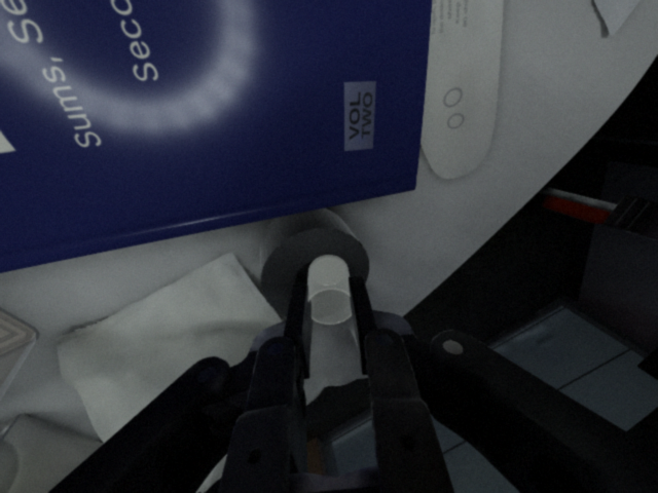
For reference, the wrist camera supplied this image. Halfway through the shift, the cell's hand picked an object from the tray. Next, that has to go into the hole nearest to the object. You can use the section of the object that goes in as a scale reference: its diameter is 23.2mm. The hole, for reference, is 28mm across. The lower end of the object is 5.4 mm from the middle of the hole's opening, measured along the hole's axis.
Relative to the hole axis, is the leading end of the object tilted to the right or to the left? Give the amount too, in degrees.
Right, 12 degrees
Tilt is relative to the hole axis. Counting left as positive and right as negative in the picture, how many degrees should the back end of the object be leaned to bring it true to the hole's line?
-12°
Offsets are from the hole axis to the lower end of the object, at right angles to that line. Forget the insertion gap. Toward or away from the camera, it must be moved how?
Away from the camera
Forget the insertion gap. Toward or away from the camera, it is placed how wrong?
Too much toward the camera
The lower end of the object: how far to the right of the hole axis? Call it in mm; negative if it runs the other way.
7.4
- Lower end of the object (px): (328, 270)
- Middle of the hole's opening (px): (318, 279)
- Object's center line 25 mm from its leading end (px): (330, 301)
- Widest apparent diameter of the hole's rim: 46 px
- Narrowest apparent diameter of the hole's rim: 36 px
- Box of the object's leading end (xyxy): [308, 254, 348, 285]
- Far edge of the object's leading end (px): (333, 285)
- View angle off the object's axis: 36 degrees
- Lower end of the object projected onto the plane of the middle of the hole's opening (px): (326, 265)
